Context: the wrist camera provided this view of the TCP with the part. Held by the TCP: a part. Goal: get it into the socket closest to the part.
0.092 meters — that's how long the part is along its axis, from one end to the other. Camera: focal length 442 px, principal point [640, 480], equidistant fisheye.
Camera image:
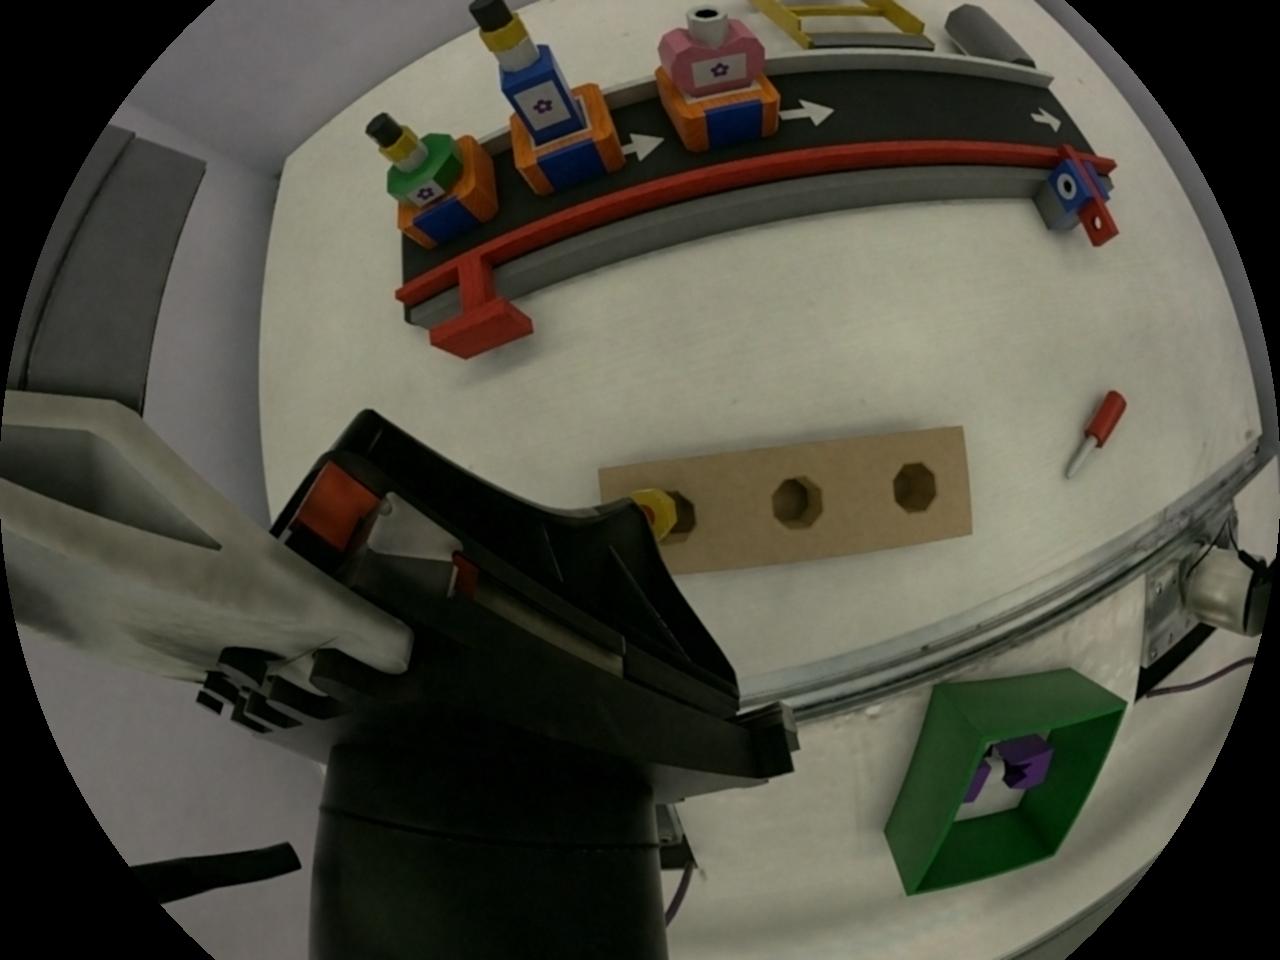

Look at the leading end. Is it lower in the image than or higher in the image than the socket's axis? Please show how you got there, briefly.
Leading end at [664, 508], socket at [669, 518]
Gap along the axis ≈ 4.0 mm
Pushed straight in, it lands at [665, 507]
Its miss has a component of 10.6 px toward the top of the picture
Scale that way ≈ 2.07 px/mm
Offset = 10.6 / 2.07 = 5.1 mm
Answer: Higher
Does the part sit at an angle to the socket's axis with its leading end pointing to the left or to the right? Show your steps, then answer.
Leading end at [664, 508]
20 mm back along its center line: [650, 514]
If it were straight, that would be at [658, 511]
The difference has a component of 7.6 px to the left
At about 2.3 px/mm, that's 7.6 / 2.3 = 3.3 mm
Its rear end leans asin(3.3 / 20) = 9° that way, so its leading end points to the right
Answer: Right
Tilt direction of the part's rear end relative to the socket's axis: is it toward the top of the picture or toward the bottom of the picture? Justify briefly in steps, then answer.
Leading end at [664, 508]
20 mm back along its center line: [650, 514]
If it were straight, that would be at [658, 511]
The difference has a component of 3.1 px toward the bottom of the picture
At about 2.33 px/mm, that's 3.1 / 2.33 = 1.3 mm
Its rear end leans asin(1.3 / 20) = 4° that way, so its leading end points toward the top of the picture
Answer: Down
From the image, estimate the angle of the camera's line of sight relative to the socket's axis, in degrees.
9
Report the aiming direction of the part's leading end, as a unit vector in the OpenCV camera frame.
[0.35, -0.07, 0.93]
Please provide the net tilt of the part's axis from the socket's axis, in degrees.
10
